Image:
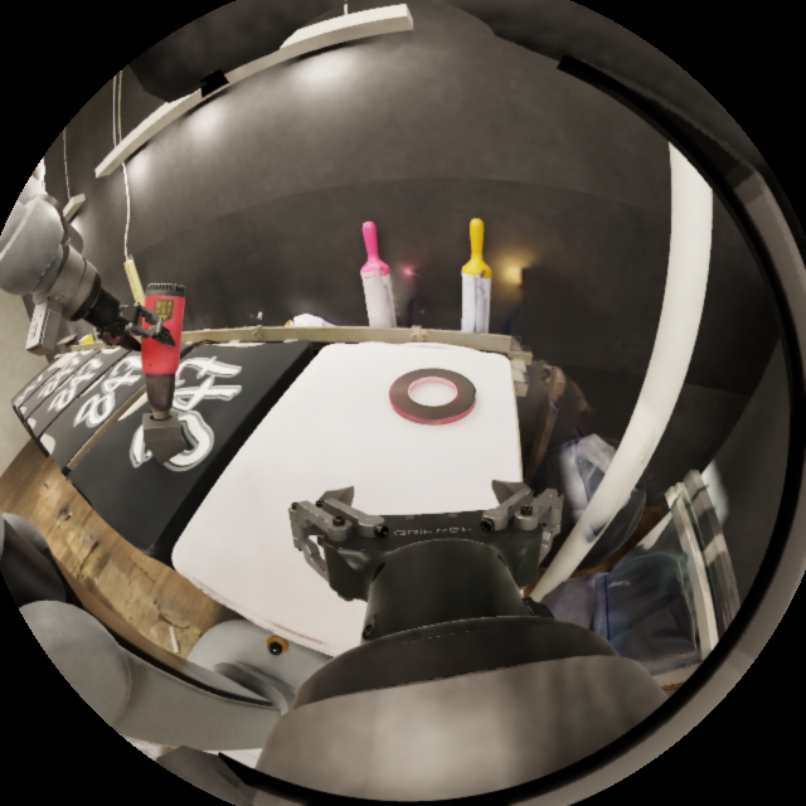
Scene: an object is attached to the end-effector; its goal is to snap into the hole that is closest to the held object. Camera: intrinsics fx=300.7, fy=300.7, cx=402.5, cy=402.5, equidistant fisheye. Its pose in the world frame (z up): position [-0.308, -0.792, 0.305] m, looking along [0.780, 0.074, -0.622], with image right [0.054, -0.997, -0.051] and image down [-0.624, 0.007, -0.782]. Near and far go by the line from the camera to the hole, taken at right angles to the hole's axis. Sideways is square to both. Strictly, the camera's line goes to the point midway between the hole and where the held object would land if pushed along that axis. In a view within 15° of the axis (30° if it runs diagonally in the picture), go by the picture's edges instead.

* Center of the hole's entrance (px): (161, 416)
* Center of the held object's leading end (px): (161, 416)
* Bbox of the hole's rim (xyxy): [149, 413, 172, 420]
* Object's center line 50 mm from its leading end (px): (160, 389)
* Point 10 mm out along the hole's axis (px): (161, 411)
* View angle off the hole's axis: 74°
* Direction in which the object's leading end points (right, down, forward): [-0.15, 0.97, 0.20]
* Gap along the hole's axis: 4 mm
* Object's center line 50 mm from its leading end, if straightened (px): (160, 388)
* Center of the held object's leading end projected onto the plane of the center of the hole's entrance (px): (161, 418)
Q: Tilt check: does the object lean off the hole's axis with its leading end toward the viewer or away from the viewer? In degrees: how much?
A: Away, 1°
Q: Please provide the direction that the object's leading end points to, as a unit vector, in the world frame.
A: [-0.45, 0.17, -0.88]
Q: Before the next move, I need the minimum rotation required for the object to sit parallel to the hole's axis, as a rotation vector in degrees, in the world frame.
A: [0, 1, 0]
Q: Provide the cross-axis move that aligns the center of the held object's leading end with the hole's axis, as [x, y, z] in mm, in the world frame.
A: [8.1, 10.4, -2.4]
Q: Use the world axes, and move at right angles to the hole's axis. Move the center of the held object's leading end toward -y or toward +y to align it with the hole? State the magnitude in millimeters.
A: Hard to tell from this view: somewhere between 8 mm +y and 24 mm +y. A closer look or another angle would help.
